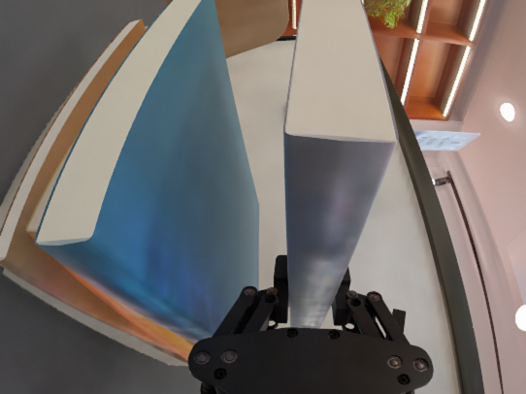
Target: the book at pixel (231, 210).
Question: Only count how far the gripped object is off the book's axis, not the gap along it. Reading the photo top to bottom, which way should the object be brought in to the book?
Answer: Toward the bottom
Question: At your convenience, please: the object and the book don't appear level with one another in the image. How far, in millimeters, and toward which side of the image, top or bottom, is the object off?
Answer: Toward the top, 22 mm
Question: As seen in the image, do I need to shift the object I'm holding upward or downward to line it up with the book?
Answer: downward
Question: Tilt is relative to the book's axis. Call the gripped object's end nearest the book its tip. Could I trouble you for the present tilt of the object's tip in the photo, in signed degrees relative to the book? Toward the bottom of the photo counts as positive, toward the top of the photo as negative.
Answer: -6°
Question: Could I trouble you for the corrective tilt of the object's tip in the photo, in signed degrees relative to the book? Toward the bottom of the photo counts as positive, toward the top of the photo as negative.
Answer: +6°
